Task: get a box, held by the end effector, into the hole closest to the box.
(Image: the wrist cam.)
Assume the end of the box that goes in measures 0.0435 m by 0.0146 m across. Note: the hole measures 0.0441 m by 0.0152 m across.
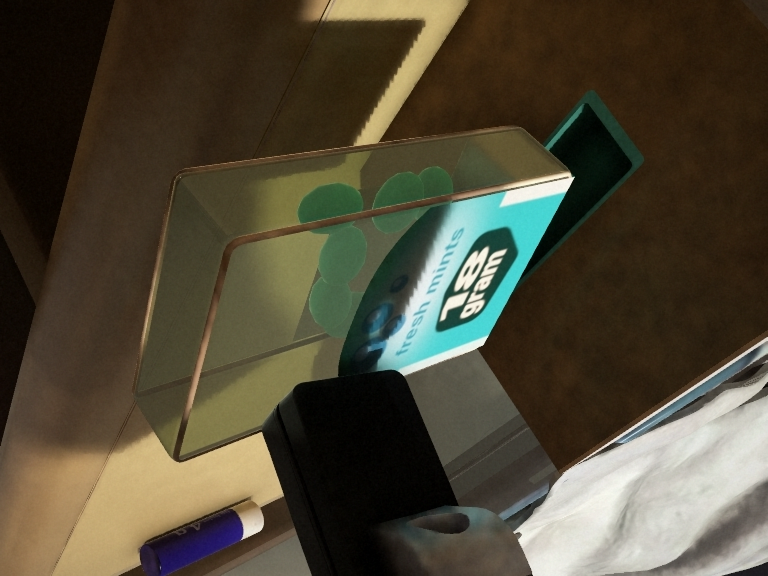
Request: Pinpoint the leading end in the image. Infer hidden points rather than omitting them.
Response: (500, 241)
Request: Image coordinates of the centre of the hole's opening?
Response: (540, 207)
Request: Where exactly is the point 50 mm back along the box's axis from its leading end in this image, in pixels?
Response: (281, 303)
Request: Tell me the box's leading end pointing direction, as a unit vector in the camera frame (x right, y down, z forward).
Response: [0.74, -0.22, 0.64]
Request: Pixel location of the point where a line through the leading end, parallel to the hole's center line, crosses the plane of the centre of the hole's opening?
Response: (547, 227)
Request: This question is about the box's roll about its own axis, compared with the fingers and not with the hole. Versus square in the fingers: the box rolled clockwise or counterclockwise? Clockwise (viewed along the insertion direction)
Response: counterclockwise
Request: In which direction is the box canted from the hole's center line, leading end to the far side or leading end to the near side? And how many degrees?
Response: 0°
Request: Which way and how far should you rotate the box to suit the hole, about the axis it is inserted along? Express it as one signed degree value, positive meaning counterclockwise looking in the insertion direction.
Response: -14°
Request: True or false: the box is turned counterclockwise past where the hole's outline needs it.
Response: True
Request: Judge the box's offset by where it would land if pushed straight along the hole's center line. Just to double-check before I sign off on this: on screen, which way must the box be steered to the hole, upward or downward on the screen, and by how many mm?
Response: Upward, 4.2 mm
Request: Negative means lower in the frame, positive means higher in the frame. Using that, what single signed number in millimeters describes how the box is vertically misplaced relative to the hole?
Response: -4.2 mm
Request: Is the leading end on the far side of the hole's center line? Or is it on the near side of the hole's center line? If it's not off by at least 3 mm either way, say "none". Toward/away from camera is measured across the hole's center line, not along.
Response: none
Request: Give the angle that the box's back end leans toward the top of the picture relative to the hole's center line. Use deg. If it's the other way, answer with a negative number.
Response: 1
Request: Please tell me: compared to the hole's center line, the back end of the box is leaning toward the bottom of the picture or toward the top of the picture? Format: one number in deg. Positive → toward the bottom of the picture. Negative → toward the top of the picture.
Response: -1
